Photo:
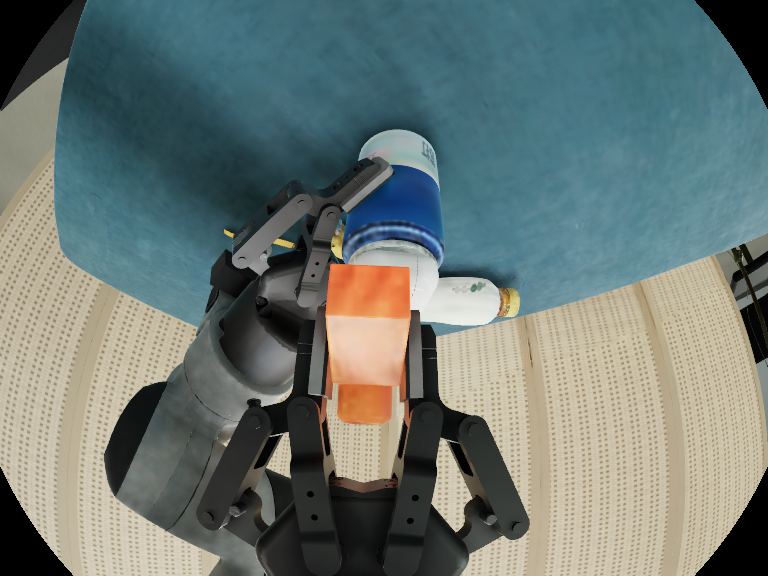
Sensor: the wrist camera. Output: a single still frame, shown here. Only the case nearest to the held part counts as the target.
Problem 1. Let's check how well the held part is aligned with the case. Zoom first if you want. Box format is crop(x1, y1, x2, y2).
crop(160, 100, 530, 470)
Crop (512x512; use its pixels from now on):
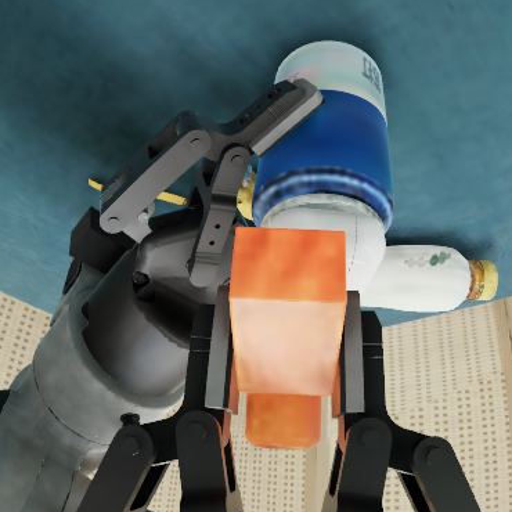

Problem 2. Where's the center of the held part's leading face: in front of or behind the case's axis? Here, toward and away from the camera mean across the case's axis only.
In front

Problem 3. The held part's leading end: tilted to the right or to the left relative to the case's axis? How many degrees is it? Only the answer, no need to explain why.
0.6° left

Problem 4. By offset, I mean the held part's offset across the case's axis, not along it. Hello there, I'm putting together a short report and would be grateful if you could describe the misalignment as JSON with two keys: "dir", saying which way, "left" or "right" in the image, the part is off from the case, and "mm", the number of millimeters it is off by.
{"dir": "left", "mm": 11}

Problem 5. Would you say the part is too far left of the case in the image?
Yes

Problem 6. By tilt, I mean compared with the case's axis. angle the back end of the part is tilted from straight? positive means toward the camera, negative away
-7.2°

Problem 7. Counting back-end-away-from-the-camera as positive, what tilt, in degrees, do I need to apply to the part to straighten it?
-7.2 degrees

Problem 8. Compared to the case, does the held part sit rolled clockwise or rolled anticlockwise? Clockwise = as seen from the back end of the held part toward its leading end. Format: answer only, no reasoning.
Anticlockwise

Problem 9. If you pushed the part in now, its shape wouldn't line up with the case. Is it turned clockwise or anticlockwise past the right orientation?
It's turned anticlockwise past it.

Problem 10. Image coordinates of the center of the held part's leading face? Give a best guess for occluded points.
(289, 269)

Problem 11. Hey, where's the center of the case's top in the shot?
(320, 283)

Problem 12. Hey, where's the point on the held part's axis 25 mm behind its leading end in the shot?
(286, 343)

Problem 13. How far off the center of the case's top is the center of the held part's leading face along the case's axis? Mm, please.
7 mm

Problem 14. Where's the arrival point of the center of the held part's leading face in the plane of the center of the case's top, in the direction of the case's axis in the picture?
(290, 250)
